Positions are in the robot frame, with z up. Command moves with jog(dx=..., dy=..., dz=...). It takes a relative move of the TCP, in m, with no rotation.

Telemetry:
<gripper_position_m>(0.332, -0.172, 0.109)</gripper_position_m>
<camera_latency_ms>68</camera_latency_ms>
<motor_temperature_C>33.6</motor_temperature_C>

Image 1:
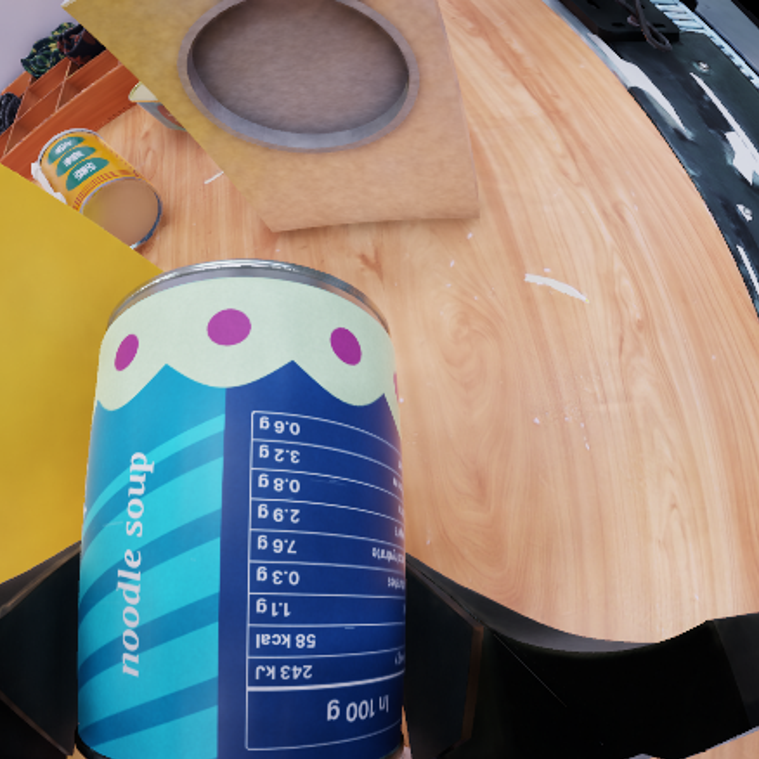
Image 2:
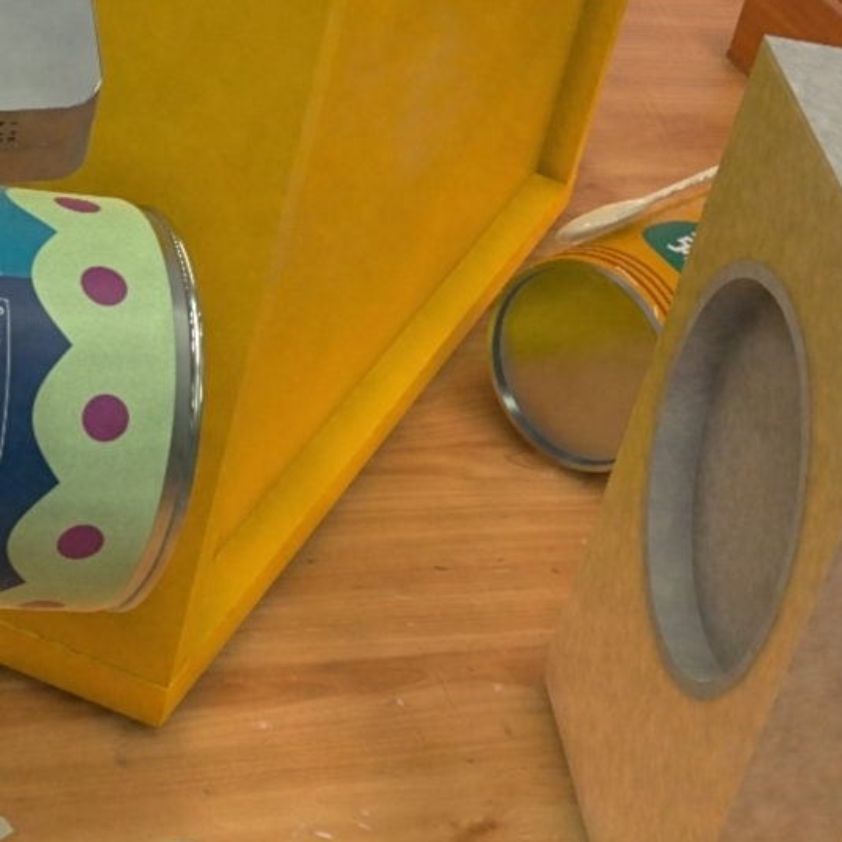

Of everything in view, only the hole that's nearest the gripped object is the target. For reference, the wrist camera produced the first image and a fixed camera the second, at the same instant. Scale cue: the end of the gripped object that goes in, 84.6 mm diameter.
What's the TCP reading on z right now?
0.109
